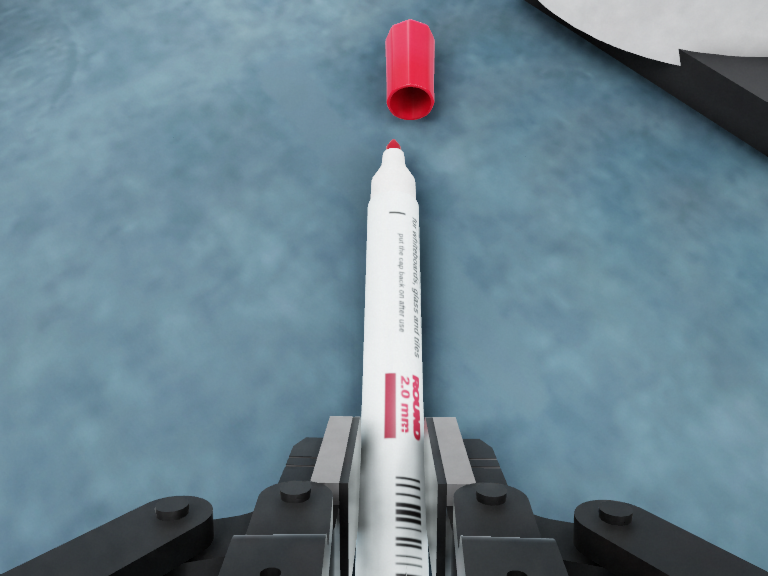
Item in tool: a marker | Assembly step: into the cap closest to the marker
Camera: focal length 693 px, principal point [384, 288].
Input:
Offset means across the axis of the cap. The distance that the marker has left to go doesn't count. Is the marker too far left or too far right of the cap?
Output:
left
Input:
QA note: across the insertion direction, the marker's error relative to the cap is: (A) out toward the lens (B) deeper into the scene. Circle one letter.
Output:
A
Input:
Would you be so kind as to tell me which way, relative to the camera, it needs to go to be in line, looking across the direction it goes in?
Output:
Away from the camera
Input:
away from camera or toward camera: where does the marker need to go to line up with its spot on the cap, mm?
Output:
away from camera, 2 mm
